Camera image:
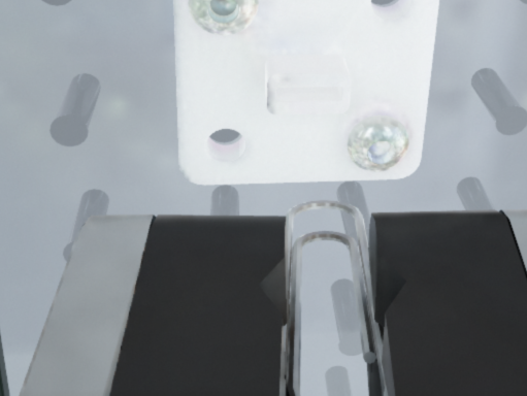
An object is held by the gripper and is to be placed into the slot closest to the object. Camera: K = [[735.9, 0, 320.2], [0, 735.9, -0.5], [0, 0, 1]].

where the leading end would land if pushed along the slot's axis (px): (295, 59)
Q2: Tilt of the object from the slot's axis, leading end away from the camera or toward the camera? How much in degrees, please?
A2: 17° away
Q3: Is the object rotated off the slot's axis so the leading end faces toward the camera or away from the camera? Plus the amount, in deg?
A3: 17° away
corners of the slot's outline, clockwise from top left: (276, 88), (342, 87), (341, 100), (276, 101)
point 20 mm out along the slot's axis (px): (325, 174)
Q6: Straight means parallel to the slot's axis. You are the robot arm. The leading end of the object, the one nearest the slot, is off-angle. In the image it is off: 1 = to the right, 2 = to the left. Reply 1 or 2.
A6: 1
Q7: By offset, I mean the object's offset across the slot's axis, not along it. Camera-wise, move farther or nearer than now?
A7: Farther
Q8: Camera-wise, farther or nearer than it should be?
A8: Nearer
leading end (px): (322, 202)
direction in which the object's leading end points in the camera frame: [-0.02, -0.10, 0.99]
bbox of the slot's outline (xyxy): [276, 87, 342, 101]
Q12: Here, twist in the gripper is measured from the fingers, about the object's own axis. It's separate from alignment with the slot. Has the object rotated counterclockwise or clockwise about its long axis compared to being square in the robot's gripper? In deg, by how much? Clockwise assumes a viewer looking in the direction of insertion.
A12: 0°
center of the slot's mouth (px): (309, 94)
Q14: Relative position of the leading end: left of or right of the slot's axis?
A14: left
